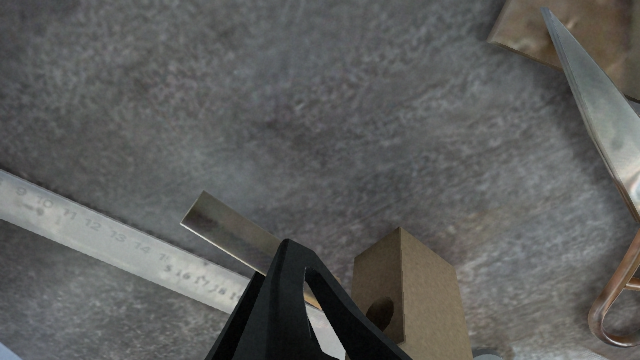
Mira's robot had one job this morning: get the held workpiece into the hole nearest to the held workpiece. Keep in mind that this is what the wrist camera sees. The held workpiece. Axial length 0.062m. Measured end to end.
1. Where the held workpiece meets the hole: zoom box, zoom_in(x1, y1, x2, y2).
zoom_in(190, 150, 400, 360)
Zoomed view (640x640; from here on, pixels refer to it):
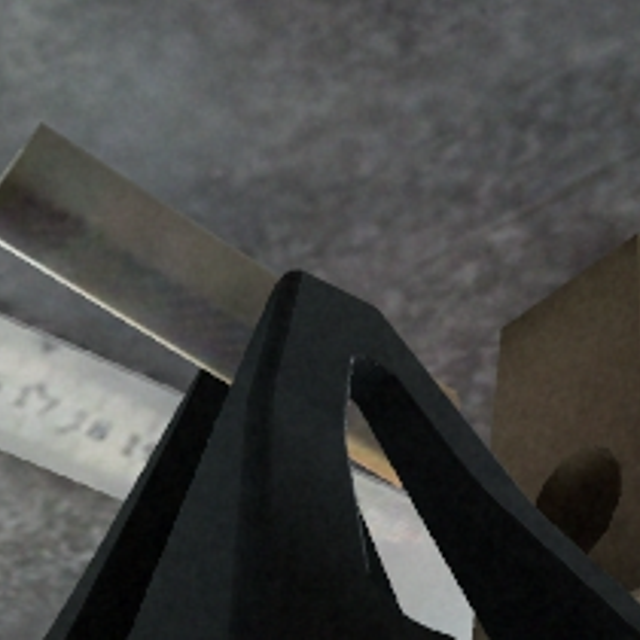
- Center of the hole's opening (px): (573, 505)
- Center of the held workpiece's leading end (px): (425, 438)
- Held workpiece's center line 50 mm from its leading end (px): (94, 231)
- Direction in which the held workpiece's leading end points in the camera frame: [0.78, 0.57, 0.27]
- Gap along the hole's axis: 17.8 mm
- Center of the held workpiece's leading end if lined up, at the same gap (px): (467, 436)
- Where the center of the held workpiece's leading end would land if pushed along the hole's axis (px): (528, 504)
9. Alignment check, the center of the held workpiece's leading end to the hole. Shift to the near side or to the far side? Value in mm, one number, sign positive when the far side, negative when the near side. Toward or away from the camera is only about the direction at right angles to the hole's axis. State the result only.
-9.2
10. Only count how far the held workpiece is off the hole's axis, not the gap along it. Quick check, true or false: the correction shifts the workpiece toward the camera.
True
